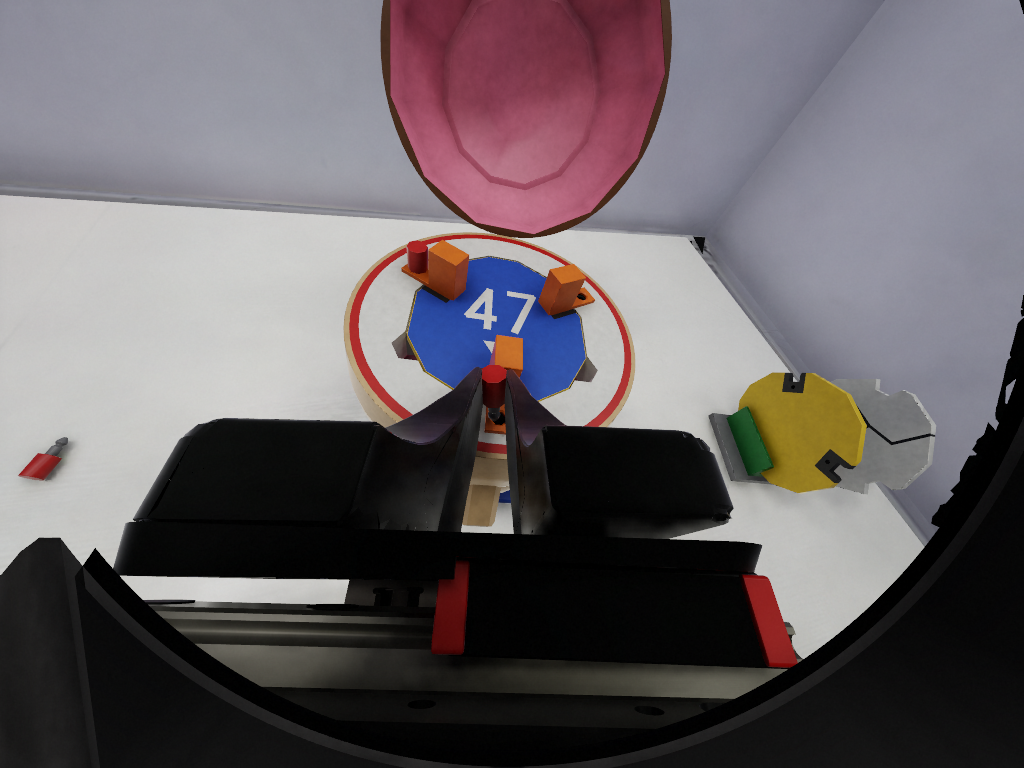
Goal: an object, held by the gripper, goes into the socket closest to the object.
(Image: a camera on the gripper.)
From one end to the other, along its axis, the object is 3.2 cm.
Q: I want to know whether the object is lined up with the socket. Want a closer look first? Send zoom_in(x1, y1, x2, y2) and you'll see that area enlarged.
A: zoom_in(440, 350, 540, 450)
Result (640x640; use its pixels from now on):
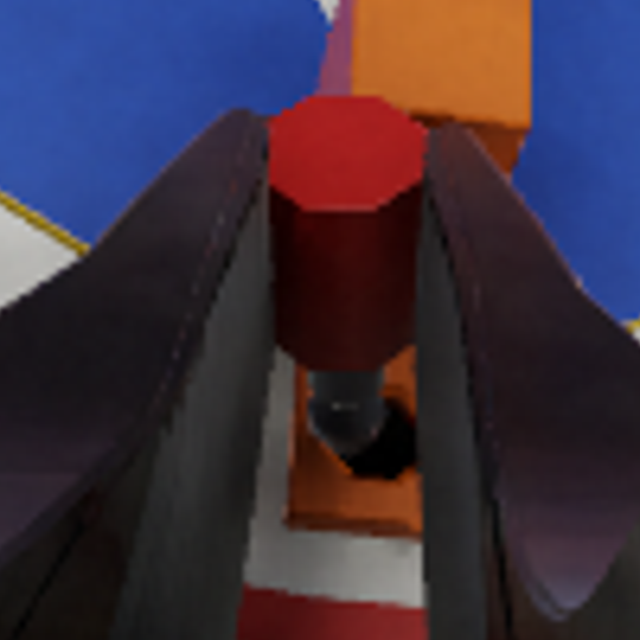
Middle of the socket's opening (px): (378,432)
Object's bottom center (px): (347,447)
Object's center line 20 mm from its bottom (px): (344,267)
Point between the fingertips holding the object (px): (343,99)
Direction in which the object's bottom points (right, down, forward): [-0.03, 0.73, 0.68]
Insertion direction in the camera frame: [-0.20, 0.53, 0.82]
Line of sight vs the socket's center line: 28°
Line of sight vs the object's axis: 41°
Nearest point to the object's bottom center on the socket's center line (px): (385,414)
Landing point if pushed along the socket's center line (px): (340,465)
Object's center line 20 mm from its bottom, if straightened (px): (391,324)
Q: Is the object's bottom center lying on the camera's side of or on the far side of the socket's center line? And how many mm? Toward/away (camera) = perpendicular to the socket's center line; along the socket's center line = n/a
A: 4.0 mm to the camera's side
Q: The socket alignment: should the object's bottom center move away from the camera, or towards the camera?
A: Away
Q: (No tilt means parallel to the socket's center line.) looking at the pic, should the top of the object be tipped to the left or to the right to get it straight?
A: right
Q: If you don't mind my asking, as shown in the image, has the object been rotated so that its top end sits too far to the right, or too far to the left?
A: Its top end sits 14° too far to the left.
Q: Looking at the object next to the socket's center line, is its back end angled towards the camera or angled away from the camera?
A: Away
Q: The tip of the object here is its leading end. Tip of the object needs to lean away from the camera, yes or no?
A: Yes
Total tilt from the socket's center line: 17°
